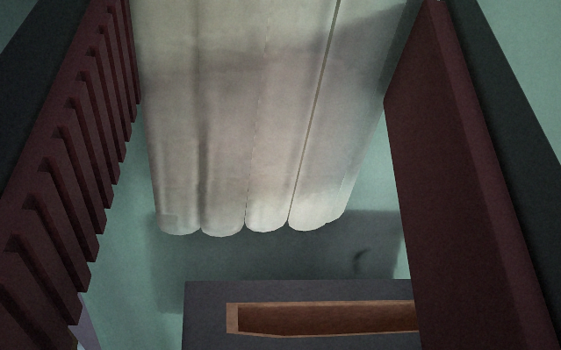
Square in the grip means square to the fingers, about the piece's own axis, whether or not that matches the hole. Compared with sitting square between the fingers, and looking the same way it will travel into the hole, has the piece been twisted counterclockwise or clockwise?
counterclockwise
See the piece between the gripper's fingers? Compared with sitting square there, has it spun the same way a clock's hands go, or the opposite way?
It has spun the opposite way to a clock's hands, by 8°.
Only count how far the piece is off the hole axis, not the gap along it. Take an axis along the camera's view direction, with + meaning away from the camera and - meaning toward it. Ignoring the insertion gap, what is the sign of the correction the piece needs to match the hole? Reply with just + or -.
-
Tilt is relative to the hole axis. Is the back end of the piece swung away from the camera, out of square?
No
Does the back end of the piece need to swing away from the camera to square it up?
Yes
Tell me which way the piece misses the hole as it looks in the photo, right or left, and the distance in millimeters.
Left, 26.3 millimeters
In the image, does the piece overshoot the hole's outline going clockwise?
No.
